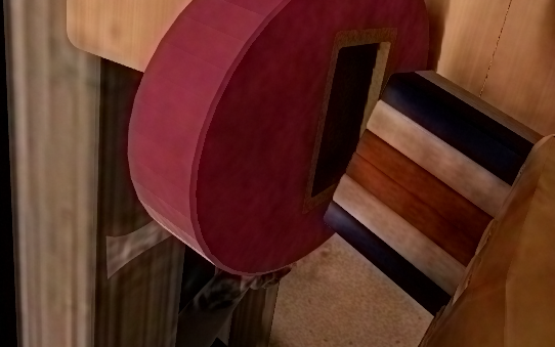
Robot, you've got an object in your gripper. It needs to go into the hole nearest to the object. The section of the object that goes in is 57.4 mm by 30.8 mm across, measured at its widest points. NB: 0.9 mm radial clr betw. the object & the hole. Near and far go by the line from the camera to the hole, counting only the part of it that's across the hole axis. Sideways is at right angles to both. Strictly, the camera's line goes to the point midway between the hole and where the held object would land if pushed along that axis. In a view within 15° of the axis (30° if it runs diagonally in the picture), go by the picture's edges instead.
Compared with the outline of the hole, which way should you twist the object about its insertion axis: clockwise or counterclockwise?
Twist it counterclockwise.

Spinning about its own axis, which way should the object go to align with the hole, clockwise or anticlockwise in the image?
It should go anticlockwise.

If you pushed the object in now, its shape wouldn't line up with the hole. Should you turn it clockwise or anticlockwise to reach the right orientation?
Turn it anticlockwise.

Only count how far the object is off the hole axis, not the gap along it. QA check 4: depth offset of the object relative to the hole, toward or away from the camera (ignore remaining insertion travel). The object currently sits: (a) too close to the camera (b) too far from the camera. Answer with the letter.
a

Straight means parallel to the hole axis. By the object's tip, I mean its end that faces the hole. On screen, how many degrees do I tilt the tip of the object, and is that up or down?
9°, down

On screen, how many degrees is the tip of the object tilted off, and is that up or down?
9°, up

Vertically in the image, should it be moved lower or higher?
Higher

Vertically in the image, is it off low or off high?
Low
